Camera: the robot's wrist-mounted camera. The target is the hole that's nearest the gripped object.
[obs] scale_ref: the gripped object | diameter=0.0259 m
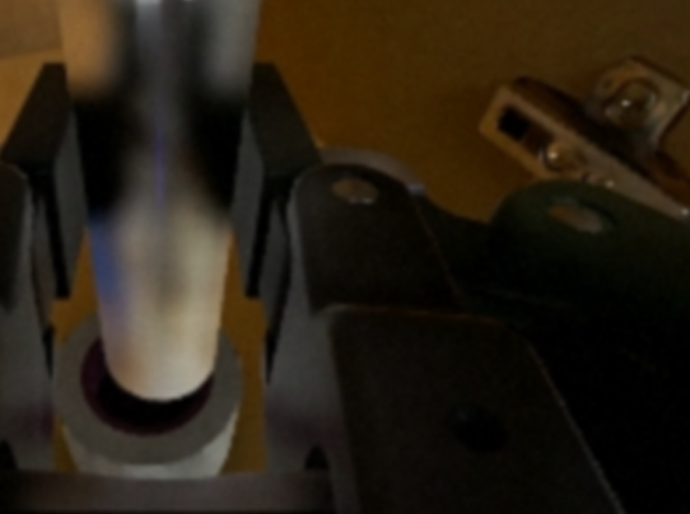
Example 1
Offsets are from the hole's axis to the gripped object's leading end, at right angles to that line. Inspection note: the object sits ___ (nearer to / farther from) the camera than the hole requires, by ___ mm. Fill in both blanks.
Nearer to, 4.2 mm

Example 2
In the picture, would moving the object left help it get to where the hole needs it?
Yes

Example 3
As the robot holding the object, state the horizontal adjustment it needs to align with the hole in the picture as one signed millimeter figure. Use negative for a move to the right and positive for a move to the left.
+3.5 mm

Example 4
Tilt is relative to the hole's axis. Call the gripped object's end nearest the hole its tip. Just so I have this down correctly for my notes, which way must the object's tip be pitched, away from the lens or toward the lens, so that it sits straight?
Away
